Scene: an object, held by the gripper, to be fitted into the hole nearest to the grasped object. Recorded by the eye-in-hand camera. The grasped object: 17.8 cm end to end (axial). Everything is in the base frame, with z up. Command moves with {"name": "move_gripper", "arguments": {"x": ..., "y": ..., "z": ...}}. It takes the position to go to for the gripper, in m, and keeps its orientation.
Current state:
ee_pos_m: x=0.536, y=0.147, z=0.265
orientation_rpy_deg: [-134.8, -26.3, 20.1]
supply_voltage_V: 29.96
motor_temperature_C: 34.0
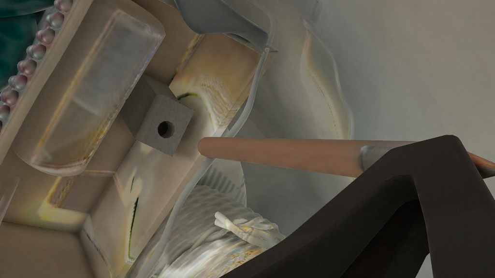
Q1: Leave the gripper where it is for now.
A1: {"name": "move_gripper", "arguments": {"x": 0.536, "y": 0.147, "z": 0.265}}
